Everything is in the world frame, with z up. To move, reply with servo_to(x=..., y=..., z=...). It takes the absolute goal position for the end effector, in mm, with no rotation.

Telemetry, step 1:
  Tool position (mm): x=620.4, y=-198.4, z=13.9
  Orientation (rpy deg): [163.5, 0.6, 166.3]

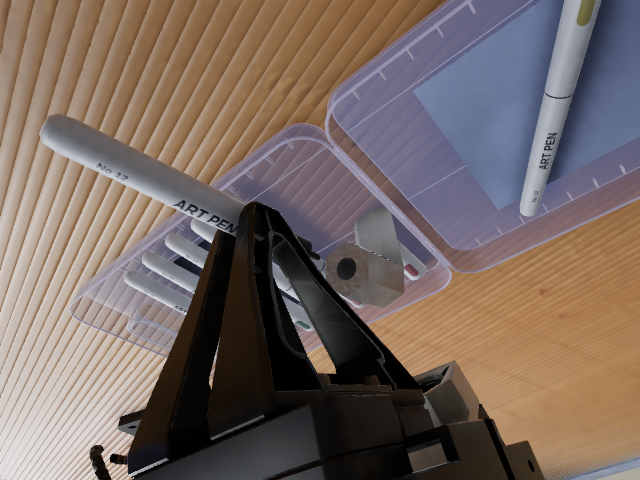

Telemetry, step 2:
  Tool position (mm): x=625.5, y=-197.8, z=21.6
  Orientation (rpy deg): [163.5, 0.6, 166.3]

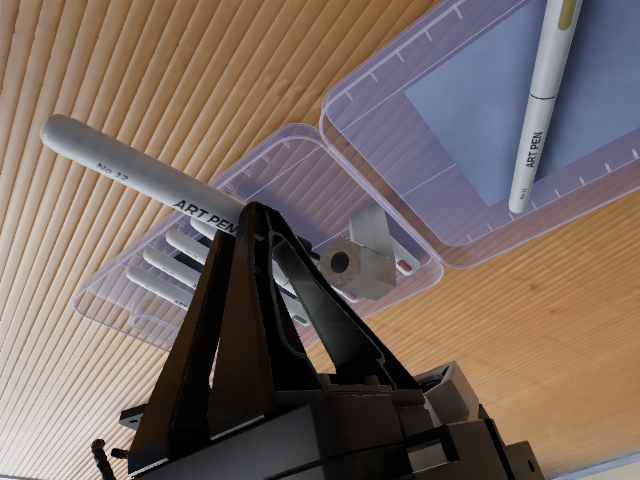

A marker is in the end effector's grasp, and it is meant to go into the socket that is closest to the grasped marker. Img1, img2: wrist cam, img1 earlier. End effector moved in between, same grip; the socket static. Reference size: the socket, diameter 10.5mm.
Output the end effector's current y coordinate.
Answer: -197.8
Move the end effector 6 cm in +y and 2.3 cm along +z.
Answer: servo_to(x=625.5, y=-137.8, z=44.6)
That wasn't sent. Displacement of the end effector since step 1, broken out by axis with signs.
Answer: x=5.1, y=0.6, z=7.7
